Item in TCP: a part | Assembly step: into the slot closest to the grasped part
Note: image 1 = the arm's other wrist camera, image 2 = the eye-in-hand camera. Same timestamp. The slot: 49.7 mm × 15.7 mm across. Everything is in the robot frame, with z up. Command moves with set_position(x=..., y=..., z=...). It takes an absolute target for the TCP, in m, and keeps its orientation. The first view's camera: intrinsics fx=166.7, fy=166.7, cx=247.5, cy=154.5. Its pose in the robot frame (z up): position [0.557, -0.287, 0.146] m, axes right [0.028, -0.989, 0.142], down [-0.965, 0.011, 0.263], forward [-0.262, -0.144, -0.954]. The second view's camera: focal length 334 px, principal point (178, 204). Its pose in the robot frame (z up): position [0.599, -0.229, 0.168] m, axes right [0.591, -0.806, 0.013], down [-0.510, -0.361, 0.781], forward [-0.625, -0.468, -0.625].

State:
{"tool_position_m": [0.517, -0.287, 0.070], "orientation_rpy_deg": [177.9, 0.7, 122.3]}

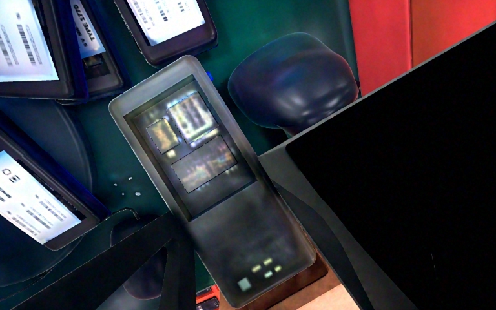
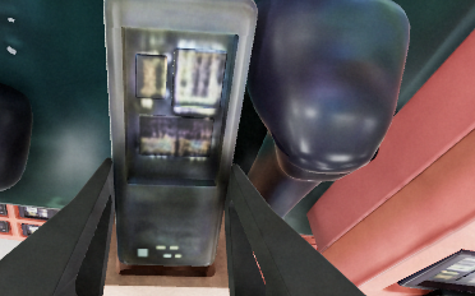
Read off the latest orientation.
[177.9, 0.7, 122.3]

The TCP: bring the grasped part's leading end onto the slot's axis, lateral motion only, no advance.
set_position(x=0.517, y=-0.287, z=0.070)

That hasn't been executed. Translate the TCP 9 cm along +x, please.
set_position(x=0.607, y=-0.287, z=0.070)
